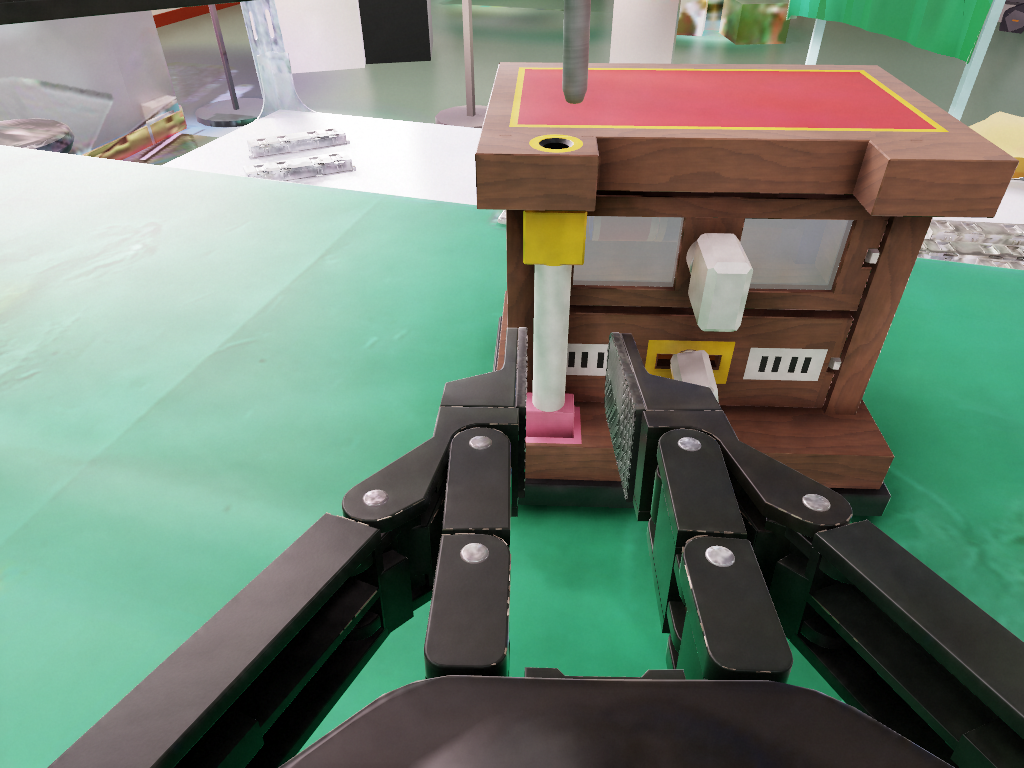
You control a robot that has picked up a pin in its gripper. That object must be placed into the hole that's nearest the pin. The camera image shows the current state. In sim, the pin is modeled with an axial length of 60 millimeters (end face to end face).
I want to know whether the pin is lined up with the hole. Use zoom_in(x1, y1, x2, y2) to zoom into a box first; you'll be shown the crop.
zoom_in(420, 0, 670, 250)
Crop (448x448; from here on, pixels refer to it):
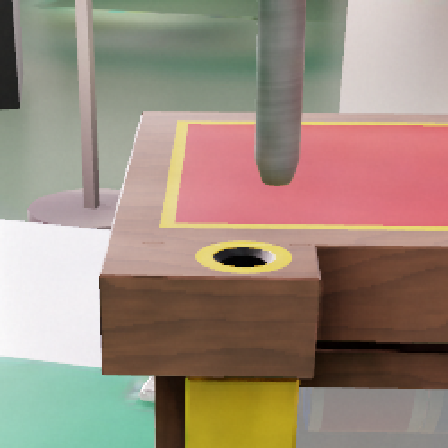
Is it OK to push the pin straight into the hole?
No. Shift the pin 4.0 mm left and 5.7 mm toward the camera. Then guide it straight in.
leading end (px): (276, 182)
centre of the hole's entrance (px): (243, 256)
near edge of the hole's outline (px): (243, 265)
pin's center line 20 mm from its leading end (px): (281, 15)
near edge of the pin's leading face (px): (276, 188)
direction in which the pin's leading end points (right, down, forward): [0.03, 0.78, 0.62]
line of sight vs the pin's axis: 73.4°
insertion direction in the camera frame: [0.00, 0.79, 0.61]
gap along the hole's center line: 8.1 mm
